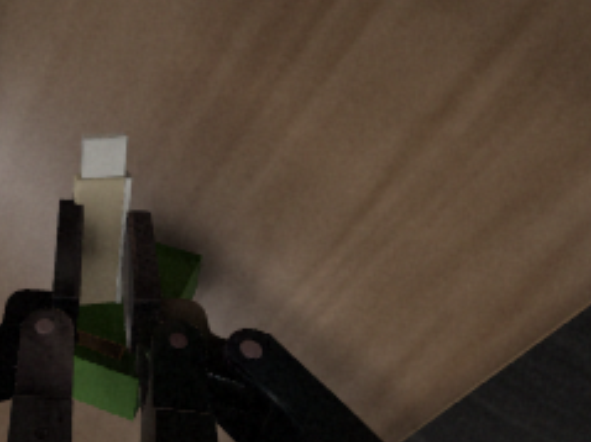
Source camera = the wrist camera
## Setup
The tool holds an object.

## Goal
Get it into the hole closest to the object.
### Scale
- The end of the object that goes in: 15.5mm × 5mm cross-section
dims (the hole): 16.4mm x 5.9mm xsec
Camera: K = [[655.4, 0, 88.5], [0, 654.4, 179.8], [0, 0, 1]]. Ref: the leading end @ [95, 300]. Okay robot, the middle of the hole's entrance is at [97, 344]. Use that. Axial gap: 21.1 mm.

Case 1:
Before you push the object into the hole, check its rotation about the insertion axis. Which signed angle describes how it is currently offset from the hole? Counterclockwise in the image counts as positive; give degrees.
+35°
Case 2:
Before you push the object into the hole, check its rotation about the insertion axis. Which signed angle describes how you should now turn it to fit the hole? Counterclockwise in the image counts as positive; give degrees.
-35°
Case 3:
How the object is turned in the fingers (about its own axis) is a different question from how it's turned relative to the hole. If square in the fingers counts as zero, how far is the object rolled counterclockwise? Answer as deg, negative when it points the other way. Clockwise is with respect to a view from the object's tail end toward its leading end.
+12
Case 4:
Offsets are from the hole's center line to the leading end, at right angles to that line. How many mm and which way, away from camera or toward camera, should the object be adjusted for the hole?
4 mm away from the camera.
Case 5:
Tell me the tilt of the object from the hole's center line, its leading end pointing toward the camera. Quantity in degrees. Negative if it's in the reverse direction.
-1
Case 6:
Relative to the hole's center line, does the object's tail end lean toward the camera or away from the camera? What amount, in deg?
toward, 1°
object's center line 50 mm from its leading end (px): [103, 154]
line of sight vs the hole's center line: 48°
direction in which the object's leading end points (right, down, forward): [-0.04, 0.87, 0.49]
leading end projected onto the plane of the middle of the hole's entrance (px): [90, 352]
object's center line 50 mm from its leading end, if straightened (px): [108, 153]
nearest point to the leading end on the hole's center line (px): [101, 292]
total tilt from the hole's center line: 2°
